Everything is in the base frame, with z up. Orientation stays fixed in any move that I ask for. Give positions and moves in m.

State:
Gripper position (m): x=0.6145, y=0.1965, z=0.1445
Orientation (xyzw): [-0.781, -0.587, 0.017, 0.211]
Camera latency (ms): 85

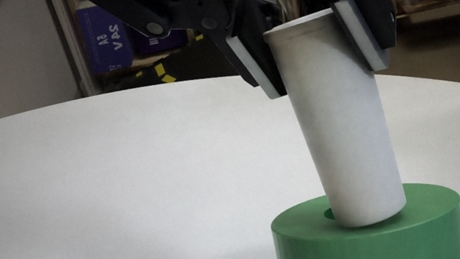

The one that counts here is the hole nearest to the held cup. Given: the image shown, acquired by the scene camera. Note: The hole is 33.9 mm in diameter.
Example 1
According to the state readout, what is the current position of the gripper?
x=0.6145, y=0.1965, z=0.1445
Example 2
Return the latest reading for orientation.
[-0.781, -0.587, 0.017, 0.211]
